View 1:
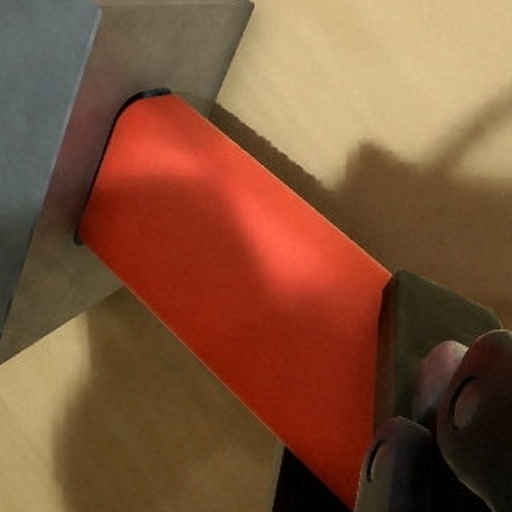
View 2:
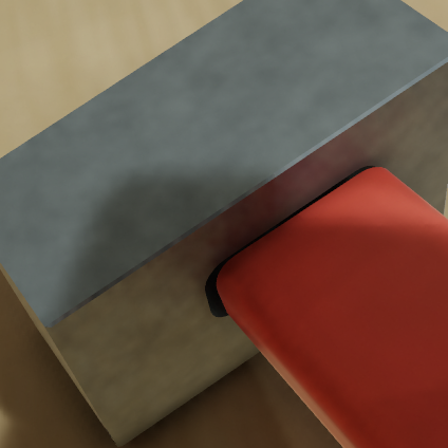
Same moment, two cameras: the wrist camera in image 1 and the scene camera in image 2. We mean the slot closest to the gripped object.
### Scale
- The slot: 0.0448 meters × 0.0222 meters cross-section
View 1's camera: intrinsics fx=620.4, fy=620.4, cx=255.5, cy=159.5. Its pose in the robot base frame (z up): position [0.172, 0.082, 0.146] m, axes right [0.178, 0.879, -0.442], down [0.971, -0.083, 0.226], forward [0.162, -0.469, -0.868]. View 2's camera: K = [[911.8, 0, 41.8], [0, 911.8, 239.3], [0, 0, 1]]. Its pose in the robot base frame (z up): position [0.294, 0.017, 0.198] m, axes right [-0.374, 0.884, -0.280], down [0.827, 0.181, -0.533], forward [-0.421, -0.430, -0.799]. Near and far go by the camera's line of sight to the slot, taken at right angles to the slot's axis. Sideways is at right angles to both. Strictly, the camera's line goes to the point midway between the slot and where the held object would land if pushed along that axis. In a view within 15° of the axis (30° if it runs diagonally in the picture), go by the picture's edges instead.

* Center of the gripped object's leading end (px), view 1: (128, 169)
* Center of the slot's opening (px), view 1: (123, 168)
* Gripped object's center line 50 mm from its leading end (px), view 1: (278, 307)
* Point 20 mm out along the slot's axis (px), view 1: (185, 212)
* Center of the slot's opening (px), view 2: (294, 243)
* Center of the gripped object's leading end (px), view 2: (306, 243)
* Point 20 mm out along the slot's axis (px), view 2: (358, 308)
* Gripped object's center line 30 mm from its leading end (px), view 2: (402, 337)
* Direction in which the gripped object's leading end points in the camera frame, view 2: [-0.40, -0.58, 0.71]
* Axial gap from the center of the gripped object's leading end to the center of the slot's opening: 2.2 mm
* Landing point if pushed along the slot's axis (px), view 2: (299, 236)
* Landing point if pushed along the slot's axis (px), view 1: (121, 164)

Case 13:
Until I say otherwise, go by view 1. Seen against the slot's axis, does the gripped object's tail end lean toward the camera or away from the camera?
Toward

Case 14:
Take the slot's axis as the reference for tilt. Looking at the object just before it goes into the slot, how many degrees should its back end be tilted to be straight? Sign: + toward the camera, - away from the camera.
-5°

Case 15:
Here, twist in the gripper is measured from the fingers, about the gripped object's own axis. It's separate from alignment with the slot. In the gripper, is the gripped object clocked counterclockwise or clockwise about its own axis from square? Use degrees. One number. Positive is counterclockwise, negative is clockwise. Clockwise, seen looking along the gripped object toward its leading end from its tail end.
1

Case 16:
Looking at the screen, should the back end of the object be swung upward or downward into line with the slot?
upward

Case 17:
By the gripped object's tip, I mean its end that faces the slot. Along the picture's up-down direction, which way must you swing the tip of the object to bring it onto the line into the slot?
Downward

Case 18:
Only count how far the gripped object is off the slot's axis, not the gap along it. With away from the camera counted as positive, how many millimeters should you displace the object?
1.8 mm

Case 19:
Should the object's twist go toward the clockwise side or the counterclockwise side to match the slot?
clockwise

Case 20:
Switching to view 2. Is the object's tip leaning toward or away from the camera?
It's leaning away from the camera.

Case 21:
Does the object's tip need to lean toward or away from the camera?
It needs to lean toward the camera.
